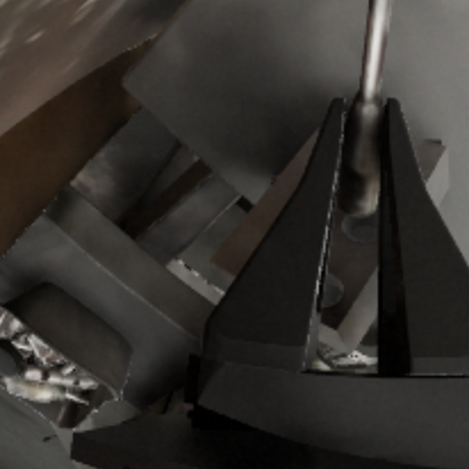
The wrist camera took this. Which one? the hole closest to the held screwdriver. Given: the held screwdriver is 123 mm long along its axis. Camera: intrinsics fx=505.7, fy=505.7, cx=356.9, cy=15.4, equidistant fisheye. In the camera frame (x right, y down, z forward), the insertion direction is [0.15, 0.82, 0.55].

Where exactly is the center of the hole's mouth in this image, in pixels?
[362, 225]

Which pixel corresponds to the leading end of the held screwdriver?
[355, 203]

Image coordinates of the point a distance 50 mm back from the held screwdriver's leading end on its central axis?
[370, 90]

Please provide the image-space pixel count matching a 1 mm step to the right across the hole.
2.9

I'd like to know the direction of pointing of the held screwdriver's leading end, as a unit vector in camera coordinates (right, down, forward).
[-0.09, 0.86, 0.50]

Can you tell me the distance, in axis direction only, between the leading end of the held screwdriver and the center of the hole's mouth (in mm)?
9.1 mm

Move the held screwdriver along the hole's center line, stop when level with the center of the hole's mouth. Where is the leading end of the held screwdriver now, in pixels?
[359, 217]

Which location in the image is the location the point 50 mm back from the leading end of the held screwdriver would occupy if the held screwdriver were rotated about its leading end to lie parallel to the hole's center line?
[327, 98]

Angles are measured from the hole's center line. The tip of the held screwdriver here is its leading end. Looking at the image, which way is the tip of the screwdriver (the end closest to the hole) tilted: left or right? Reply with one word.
left

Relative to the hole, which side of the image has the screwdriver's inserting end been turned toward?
Left

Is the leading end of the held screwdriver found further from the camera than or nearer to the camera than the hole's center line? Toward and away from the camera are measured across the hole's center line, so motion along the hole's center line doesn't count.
further

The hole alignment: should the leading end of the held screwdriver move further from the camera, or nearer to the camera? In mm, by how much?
nearer, 4.0 mm
